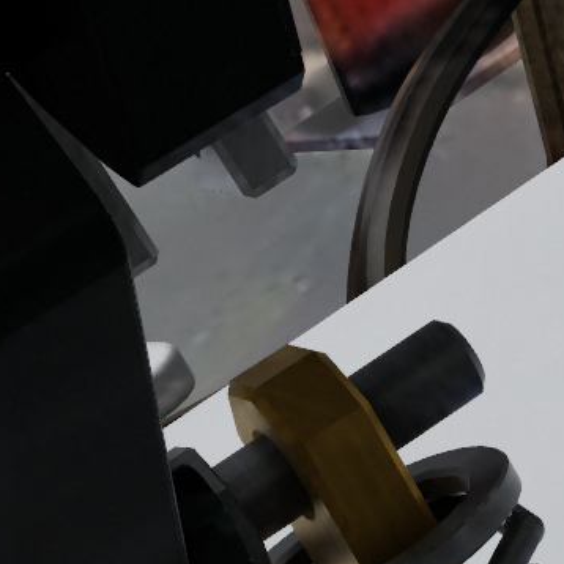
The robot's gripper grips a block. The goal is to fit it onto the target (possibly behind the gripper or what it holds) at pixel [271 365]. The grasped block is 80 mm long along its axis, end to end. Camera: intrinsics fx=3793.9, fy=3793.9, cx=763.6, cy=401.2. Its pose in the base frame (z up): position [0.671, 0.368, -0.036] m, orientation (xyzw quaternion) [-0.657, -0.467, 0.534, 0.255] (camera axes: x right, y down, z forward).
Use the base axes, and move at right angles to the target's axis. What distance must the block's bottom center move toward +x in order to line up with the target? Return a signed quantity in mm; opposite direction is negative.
-0.4
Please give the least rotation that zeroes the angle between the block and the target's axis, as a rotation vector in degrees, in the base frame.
[-3, 4, 0]
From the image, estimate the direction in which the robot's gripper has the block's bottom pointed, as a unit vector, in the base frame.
[0.07, 0.06, -1.00]
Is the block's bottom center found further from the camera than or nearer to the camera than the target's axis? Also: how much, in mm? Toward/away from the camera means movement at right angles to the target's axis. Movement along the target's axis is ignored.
nearer, 0.3 mm
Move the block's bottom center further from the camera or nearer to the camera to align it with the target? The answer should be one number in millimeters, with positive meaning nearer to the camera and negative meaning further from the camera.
-0.3
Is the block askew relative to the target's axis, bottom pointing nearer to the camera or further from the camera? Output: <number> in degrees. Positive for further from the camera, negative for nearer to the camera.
-5
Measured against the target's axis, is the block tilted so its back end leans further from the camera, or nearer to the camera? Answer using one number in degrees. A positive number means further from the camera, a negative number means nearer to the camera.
+5
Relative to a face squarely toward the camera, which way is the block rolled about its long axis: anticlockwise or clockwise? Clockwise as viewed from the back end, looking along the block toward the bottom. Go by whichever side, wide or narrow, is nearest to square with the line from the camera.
anticlockwise
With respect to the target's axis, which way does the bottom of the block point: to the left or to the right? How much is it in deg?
right, 2 degrees
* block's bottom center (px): [185, 225]
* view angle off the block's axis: 84 degrees
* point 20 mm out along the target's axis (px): [155, 172]
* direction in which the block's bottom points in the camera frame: [0.51, 0.83, 0.23]
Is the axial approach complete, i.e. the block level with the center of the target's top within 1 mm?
no
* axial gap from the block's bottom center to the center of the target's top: 14.8 mm
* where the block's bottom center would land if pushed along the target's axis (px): [270, 367]
